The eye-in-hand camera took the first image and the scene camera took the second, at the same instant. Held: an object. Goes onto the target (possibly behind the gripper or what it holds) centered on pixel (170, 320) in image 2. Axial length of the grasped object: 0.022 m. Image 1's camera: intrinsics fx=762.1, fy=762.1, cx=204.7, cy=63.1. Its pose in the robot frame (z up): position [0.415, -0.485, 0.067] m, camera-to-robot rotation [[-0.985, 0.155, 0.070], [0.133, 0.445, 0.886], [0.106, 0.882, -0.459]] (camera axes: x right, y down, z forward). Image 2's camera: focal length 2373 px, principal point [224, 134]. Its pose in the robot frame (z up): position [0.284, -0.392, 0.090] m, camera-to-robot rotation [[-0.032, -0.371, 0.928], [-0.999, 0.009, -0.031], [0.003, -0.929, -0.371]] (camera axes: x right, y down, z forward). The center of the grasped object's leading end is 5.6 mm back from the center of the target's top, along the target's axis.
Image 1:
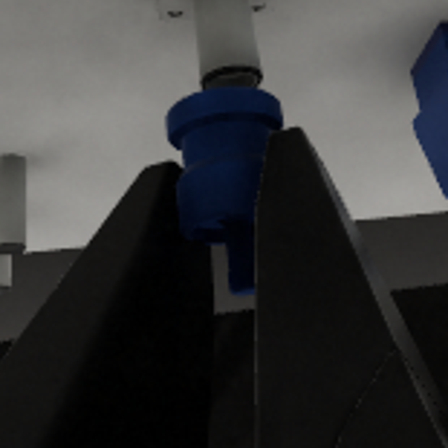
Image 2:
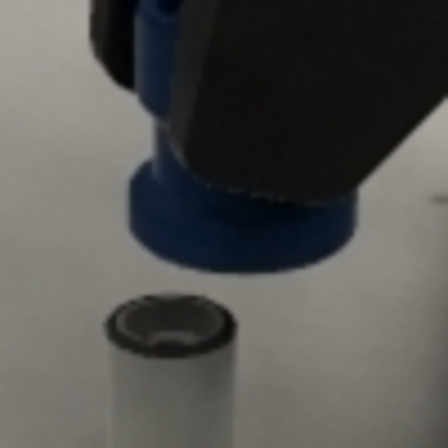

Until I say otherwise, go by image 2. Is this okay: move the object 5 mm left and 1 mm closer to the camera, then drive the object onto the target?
Yes. It's already straight, so go ahead.
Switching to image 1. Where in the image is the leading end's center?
[222, 110]
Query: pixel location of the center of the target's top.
[232, 83]
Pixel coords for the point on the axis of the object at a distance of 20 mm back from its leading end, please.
[243, 272]
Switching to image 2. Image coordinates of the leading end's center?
[242, 229]
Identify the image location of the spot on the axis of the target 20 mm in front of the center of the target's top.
[168, 22]
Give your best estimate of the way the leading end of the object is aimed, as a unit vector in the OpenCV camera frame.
[-0.01, 0.93, 0.37]
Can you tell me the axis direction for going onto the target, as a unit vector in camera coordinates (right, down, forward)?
[0.00, 0.93, 0.37]
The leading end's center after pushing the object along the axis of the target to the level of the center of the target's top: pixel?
[241, 309]
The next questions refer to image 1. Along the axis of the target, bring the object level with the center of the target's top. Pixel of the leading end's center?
[217, 70]
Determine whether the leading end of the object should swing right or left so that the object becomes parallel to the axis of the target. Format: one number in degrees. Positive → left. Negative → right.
0.2
